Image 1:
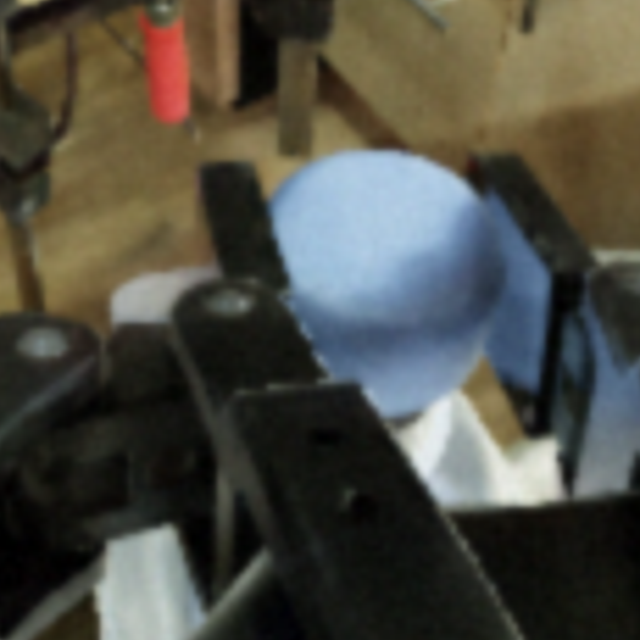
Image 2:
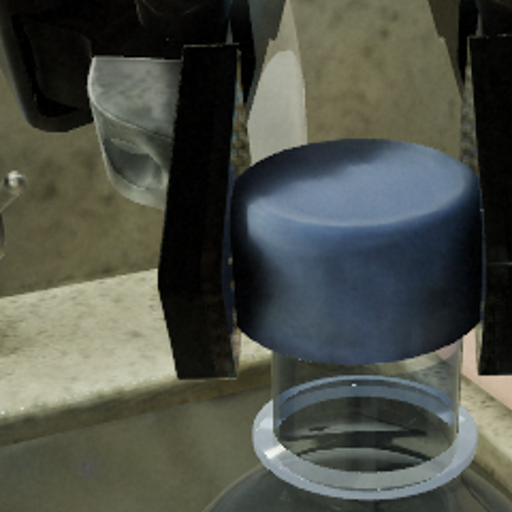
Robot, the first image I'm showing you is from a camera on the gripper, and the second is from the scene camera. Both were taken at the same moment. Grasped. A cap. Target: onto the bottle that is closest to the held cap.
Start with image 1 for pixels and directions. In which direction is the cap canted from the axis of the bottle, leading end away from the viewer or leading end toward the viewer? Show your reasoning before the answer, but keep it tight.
If it were straight, the cap would be seen about 33° from end-on
It's seen about 37° from end-on
Its tail end leans 37 - 33 = 4° away from the viewer, so its leading end points toward the viewer
So: toward

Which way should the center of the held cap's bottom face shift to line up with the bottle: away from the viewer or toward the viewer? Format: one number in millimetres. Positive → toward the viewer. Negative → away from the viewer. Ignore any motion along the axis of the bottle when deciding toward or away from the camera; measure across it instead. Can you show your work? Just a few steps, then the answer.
Image 1: leading end at (367, 312), bottle at (347, 406)
Image 2: leading end at (358, 300), bottle at (365, 423)
Let g be the gap along the axis, d the offset away from image 1's camera, and s the offset to the right in image 1
s ≈ 0.3 mm
In image 1 it looks 12.3 mm out along the axis: 0.49 g + 0.87 d = 12.3
In image 2 it looks 15.1 mm out along the axis: 0.86 g - 0.48 d + 0.14 s = 15.1
Solving: g = 19.3 mm, d = 3.3 mm
So: 3.3

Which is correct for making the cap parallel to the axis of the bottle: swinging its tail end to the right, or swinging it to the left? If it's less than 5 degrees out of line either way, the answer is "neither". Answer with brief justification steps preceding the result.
Leading end at (367, 312)
10 mm back along its center line: (377, 265)
If it were straight, that would be at (375, 268)
The difference has a component of 2.1 px to the right
At about 8.02 px/mm, that's 2.1 / 8.02 = 0.3 mm
Its tail end leans asin(0.3 / 10) = 2° that way, so its leading end points to the left
So: neither
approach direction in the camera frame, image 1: [0.10, 0.62, 0.78]
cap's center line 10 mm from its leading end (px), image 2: (356, 226)
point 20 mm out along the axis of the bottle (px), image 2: (368, 284)
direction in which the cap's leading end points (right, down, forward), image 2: [0.02, 0.87, 0.50]
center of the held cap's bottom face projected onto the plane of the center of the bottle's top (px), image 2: (356, 435)
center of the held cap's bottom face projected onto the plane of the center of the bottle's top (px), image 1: (353, 386)
